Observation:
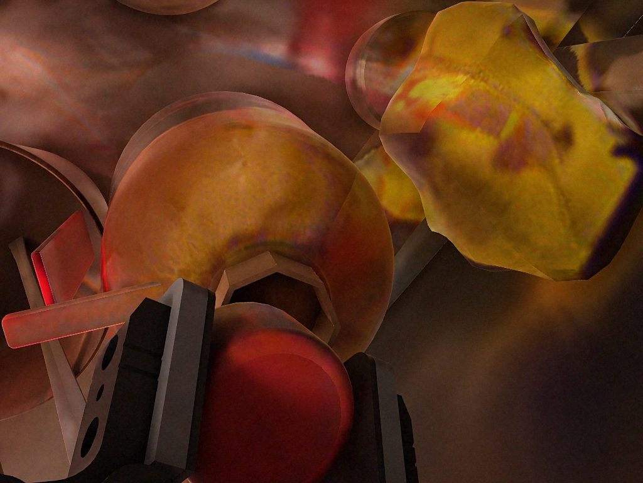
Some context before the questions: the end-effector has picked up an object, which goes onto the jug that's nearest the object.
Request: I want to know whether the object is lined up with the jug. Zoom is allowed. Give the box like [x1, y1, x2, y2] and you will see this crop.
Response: [80, 143, 420, 483]
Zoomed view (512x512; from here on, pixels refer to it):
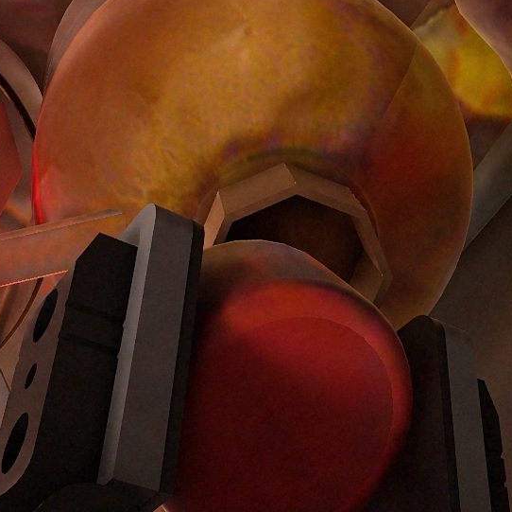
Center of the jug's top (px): [296, 281]
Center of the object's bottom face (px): [238, 360]
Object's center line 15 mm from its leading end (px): [272, 403]
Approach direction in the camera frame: [-0.19, -0.18, 0.96]
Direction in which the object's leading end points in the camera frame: [-0.40, -0.19, 0.90]
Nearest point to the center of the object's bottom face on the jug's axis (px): [308, 309]
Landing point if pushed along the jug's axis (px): [232, 328]
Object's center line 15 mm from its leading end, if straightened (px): [247, 405]
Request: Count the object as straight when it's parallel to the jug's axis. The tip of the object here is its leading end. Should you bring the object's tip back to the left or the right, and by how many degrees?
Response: The right, 12°
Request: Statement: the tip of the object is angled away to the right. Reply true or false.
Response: false
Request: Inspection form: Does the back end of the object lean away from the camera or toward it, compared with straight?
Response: The back end leans 4° away from the camera.
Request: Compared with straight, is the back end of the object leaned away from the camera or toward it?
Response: Away from the camera
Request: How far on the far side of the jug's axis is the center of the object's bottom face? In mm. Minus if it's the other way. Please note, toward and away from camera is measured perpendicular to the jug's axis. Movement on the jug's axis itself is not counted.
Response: 4.1
